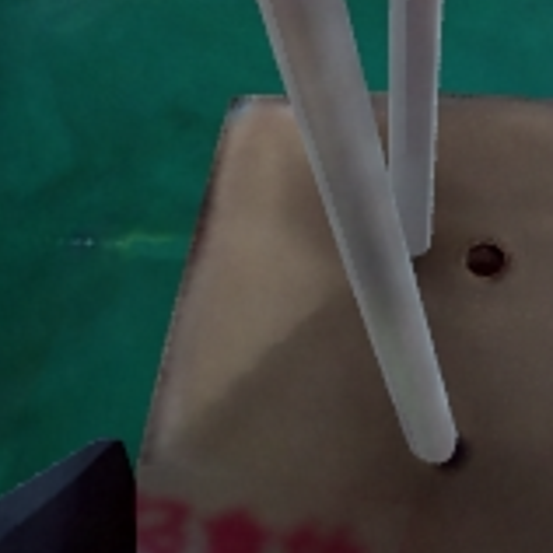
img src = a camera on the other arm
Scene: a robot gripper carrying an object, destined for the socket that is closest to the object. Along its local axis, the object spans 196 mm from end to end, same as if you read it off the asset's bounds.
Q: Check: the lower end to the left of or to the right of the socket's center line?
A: Left
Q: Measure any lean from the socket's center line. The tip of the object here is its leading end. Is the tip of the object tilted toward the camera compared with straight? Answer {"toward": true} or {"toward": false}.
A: {"toward": true}
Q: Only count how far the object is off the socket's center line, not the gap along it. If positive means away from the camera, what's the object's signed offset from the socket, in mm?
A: +3 mm
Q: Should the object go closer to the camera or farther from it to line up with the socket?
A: Closer
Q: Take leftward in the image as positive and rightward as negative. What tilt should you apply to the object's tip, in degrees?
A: -6°
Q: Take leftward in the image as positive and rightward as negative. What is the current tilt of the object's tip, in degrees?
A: 6°
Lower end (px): [409, 244]
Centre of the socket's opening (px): [484, 259]
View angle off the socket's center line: 35°
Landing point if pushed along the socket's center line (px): [410, 248]
